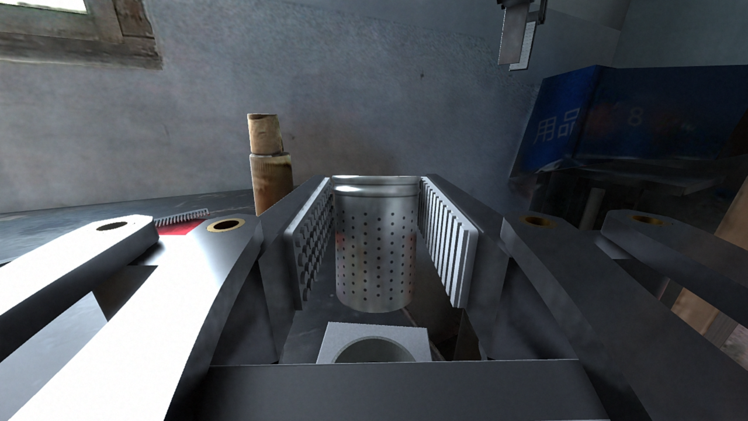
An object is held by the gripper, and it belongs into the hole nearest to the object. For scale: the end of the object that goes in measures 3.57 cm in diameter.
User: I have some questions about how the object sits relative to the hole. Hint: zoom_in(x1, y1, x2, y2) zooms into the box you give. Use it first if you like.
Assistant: zoom_in(170, 91, 500, 421)
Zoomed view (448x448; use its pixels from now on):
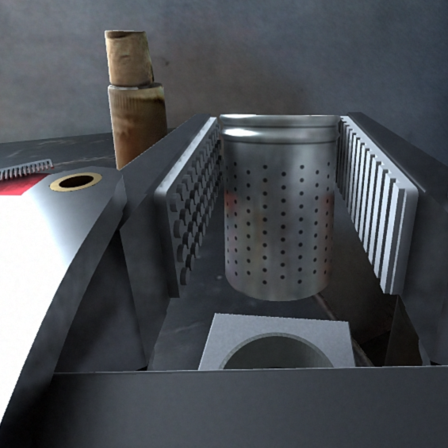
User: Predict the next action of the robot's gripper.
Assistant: Tilt the object's rear end 14 degrees towards the camera, pivoting on its leading end. Move the object 13.2 mm towards the camera. Then slide it straight in.
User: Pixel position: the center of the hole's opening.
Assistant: (276, 387)
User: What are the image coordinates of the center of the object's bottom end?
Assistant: (278, 274)
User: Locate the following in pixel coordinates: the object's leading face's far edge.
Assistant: (279, 253)
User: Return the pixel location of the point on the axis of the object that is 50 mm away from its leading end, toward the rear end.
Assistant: (280, 127)
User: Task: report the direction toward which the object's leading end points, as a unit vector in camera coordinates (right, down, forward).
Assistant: [-0.01, 0.99, 0.14]
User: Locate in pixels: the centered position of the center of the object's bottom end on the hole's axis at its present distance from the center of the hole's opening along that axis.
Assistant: (278, 305)
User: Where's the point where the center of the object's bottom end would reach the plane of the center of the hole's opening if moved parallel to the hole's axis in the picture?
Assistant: (276, 352)
